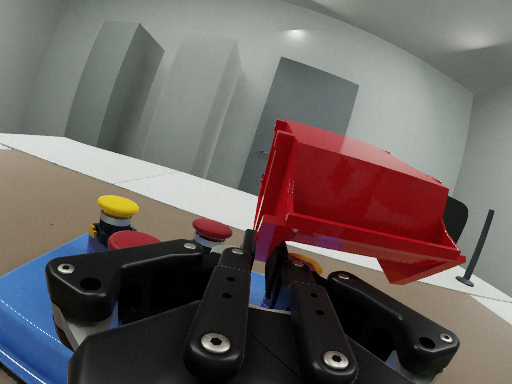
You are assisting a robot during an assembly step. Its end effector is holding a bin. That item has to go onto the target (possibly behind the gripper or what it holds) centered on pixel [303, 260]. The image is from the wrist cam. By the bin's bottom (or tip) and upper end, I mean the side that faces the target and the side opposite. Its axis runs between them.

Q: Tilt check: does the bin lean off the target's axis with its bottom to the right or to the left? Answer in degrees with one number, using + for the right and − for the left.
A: 0.3

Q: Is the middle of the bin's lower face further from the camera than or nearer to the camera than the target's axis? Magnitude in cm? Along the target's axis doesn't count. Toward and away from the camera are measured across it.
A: Hard to tell from this view: probably between 0.00 cm and 1.20 cm further. I'd look again from closer, or from another side.

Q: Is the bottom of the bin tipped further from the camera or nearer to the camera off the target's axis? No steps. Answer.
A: further

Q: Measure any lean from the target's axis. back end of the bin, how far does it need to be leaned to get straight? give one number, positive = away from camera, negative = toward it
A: +14.2°

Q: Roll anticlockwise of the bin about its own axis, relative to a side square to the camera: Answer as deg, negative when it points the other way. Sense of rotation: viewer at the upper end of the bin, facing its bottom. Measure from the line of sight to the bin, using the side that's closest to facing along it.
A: 17.3
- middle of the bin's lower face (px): [318, 225]
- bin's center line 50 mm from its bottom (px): [336, 171]

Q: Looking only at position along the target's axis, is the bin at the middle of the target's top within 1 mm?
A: no
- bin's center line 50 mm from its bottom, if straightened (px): [337, 170]
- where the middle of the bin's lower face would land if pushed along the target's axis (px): [304, 259]
